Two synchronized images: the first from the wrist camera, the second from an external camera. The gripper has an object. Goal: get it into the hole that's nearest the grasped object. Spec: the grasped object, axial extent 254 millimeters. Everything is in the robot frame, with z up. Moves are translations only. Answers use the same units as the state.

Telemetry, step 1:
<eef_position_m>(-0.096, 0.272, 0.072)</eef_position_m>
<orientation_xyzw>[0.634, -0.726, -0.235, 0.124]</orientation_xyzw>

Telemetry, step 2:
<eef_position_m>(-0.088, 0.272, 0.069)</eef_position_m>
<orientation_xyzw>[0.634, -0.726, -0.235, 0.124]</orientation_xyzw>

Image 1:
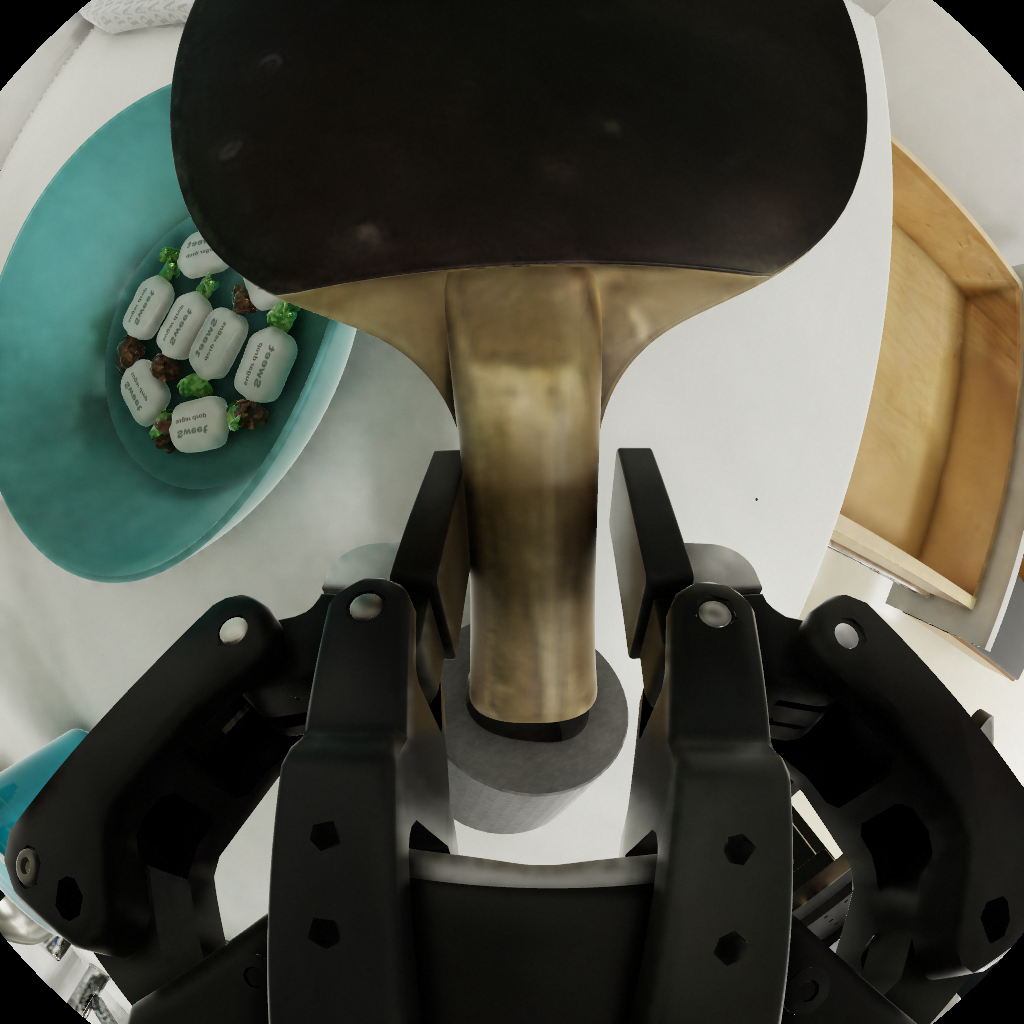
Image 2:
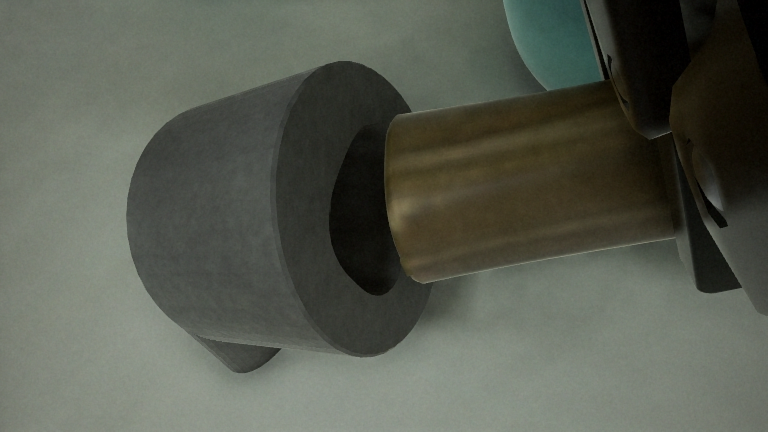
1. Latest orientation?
[0.634, -0.726, -0.235, 0.124]

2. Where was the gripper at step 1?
(-0.096, 0.272, 0.072)

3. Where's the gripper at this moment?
(-0.088, 0.272, 0.069)
